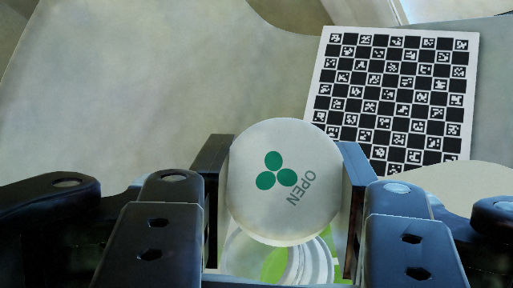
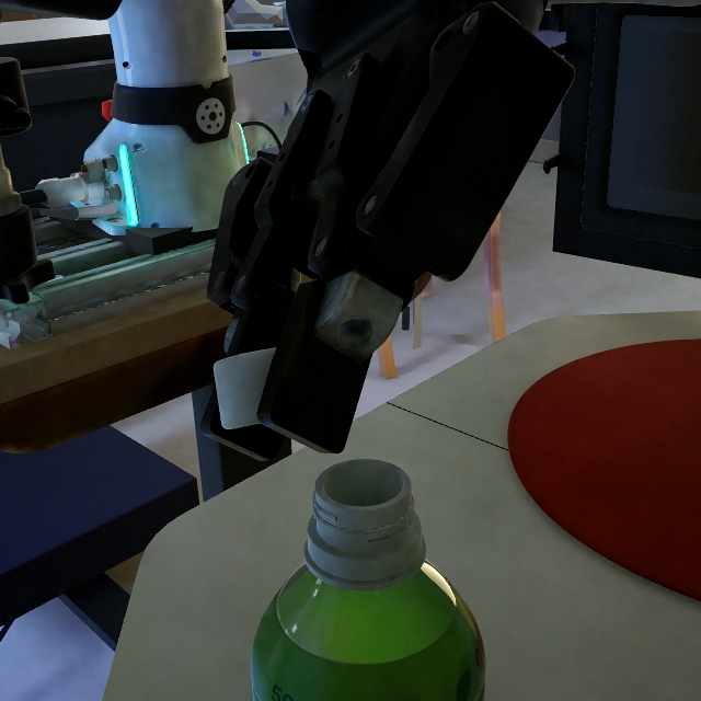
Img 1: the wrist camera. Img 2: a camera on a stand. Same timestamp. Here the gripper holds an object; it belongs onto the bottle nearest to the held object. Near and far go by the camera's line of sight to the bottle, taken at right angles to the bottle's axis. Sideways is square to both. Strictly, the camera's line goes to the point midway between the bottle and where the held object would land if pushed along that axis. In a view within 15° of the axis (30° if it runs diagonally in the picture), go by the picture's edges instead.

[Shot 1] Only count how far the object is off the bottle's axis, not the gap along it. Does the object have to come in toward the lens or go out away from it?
out
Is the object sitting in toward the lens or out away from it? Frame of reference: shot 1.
in
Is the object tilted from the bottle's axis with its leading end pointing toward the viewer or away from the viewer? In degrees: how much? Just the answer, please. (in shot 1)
29.3° away
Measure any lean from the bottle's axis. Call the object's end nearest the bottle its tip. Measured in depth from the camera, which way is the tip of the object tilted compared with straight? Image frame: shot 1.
Away from the camera
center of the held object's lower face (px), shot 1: [282, 190]
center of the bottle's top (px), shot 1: [255, 257]
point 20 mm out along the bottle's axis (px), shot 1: [219, 238]
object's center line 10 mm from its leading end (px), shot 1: [283, 182]
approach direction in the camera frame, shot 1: [0.48, 0.43, 0.77]
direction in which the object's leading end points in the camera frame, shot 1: [0.03, 0.28, 0.96]
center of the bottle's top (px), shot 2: [362, 483]
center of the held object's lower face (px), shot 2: [281, 420]
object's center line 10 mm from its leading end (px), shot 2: [275, 381]
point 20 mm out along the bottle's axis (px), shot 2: [361, 414]
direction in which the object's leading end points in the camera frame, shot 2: [0.17, 0.98, -0.08]
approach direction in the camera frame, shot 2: [0.03, 0.91, 0.41]
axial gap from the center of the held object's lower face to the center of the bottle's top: 16.6 mm
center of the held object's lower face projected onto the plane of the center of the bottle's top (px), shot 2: [285, 476]
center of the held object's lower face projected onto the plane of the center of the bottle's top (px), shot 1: [307, 210]
